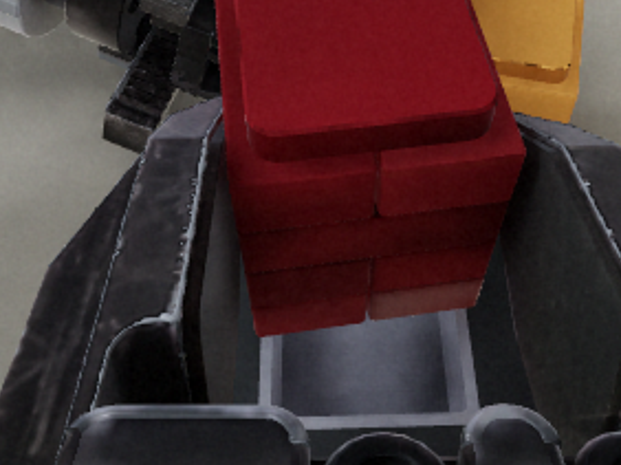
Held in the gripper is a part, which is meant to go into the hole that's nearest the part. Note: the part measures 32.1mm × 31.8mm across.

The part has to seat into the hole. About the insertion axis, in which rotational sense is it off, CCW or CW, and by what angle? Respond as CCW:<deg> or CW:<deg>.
CCW:7.1
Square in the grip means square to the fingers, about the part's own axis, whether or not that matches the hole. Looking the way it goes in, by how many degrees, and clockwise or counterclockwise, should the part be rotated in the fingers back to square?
It should be rotated 8.1° clockwise back to square.
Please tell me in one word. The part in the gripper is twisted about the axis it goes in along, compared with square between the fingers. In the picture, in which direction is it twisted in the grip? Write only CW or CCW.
CCW
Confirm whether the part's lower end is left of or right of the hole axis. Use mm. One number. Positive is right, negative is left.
-2.6
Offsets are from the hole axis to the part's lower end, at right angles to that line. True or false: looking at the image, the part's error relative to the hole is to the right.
False
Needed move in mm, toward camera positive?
2.8 mm
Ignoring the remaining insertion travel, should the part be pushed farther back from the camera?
No.
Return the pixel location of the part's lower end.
(350, 227)
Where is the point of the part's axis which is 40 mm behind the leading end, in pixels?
(357, 50)
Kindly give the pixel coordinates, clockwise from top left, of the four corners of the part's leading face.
(239, 157), (428, 134), (477, 307), (255, 339)
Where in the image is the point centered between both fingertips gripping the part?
(359, 133)
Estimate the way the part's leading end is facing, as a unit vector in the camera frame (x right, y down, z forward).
[0.00, 0.63, 0.78]
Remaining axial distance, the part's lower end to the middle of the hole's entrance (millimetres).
29.0 mm
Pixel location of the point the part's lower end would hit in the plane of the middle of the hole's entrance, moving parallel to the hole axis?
(350, 307)
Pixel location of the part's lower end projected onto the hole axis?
(366, 243)
